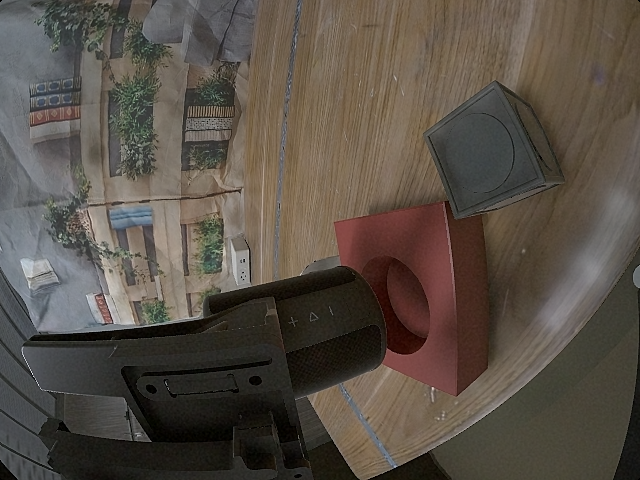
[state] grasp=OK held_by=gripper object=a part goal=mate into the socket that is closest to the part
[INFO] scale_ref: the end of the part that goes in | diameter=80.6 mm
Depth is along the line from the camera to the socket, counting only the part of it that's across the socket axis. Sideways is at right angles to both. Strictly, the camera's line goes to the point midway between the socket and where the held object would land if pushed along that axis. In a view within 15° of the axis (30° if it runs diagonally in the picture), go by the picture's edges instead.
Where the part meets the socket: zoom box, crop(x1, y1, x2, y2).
crop(230, 160, 470, 400)
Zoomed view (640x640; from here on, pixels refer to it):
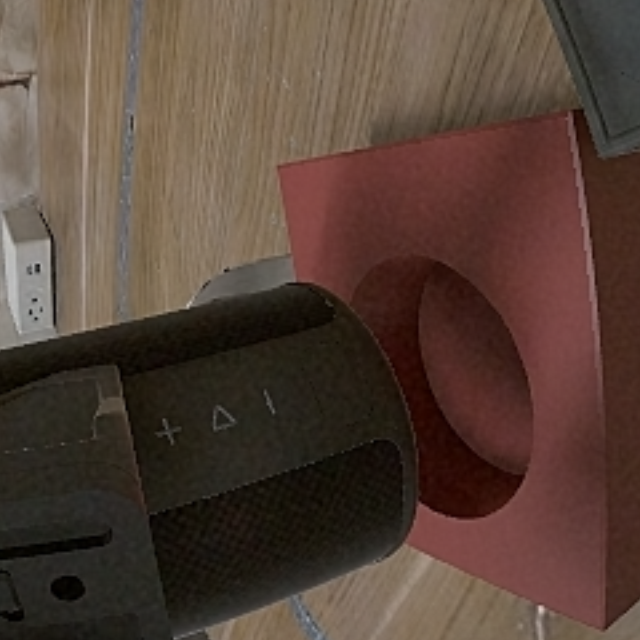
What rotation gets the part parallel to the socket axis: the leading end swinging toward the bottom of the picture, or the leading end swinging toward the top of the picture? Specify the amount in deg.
Up, 2 degrees
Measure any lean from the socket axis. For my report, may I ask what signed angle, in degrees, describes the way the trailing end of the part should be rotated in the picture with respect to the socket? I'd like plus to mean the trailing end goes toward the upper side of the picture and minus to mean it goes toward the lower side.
-2°
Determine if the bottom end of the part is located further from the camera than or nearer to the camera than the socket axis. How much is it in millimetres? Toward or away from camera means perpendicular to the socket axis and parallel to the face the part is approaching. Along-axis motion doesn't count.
Nearer, 1.7 mm
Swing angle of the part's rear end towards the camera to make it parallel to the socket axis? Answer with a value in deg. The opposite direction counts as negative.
4
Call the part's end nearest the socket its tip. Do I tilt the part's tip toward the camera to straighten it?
No.
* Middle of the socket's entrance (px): (427, 391)
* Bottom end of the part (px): (338, 420)
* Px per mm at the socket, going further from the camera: 2.0
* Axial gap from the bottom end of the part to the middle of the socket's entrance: 33.6 mm
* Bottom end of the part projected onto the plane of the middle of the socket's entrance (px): (428, 385)
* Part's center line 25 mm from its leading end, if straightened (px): (259, 449)
